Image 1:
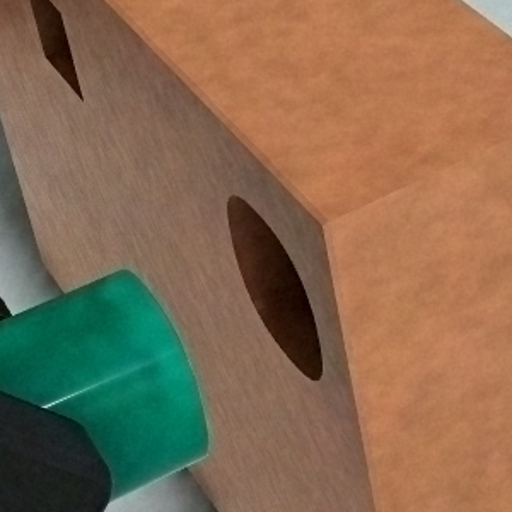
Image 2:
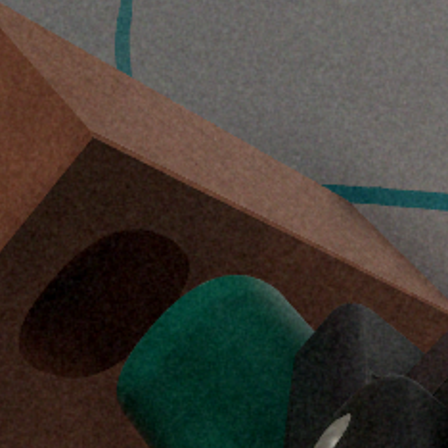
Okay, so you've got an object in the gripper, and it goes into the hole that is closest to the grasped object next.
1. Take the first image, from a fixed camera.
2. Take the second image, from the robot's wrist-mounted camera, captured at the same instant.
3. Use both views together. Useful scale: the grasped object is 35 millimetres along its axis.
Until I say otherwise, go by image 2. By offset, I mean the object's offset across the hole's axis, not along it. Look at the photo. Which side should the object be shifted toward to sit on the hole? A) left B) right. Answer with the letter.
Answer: A
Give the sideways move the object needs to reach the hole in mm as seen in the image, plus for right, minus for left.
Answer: -4.6 mm
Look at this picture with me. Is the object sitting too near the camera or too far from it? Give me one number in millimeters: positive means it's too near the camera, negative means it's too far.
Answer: +4.0 mm
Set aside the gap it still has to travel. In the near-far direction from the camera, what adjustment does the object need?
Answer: Move it farther from the camera.
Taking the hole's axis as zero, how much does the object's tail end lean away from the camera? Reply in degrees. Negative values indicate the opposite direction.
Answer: -1.1
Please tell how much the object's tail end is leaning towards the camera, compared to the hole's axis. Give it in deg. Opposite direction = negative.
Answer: 1.1
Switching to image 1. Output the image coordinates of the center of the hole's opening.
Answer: (273, 287)
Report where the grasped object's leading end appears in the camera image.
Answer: (165, 361)
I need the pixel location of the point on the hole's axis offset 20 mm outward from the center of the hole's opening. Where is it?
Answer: (95, 370)
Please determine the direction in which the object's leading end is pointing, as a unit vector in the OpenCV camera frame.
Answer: [0.89, -0.35, 0.29]
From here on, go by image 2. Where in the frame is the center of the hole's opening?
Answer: (106, 305)
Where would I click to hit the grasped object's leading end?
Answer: (202, 350)
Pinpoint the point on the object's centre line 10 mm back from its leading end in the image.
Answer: (258, 420)
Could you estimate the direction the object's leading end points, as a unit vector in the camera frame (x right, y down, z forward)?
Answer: [-0.57, -0.53, 0.63]
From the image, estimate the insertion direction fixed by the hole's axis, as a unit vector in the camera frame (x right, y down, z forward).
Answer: [-0.58, -0.54, 0.61]
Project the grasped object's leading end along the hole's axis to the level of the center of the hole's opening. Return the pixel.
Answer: (127, 259)
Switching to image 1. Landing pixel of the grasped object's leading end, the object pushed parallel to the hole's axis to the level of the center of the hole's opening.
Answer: (296, 300)
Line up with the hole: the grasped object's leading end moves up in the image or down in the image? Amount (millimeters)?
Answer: 2.0 mm up
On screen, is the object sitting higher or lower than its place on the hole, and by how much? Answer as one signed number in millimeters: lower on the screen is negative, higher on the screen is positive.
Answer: -2.0 mm
